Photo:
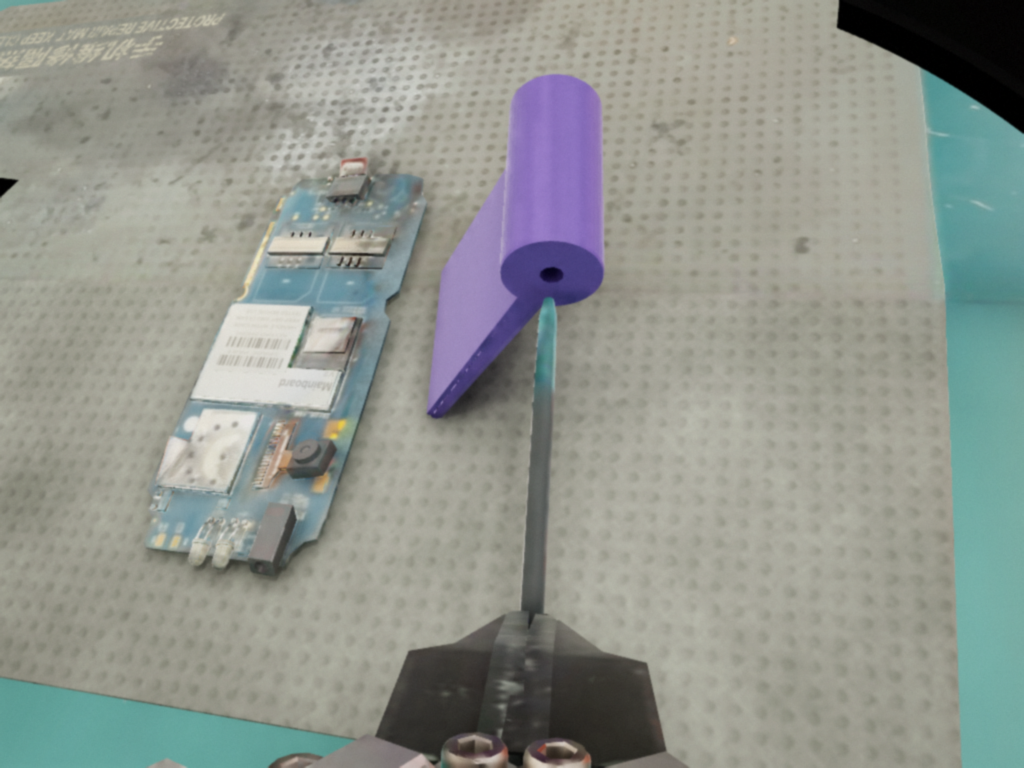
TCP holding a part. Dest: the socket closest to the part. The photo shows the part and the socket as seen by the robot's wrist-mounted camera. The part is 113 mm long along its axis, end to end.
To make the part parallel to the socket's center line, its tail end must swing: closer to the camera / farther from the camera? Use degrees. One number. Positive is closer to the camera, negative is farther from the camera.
0.7

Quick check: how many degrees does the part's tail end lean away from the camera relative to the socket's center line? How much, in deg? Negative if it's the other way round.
0.7

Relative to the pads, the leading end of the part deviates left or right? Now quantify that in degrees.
right, 0.8 degrees

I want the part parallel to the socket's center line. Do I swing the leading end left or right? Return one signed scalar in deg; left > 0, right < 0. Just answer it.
1.3

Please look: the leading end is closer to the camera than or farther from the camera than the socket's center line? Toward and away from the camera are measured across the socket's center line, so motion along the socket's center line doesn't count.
farther

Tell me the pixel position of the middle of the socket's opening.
(551, 275)

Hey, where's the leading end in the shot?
(548, 300)

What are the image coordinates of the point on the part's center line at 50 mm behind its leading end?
(535, 551)

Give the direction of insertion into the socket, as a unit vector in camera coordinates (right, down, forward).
[0.04, -0.85, 0.53]

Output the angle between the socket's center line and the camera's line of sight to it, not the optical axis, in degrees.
51.3 degrees

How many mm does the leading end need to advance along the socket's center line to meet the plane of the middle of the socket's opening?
2 mm

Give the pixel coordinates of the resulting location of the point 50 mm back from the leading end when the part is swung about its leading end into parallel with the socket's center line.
(542, 550)

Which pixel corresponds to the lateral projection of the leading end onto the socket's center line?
(551, 284)

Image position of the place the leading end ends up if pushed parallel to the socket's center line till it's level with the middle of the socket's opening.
(549, 290)
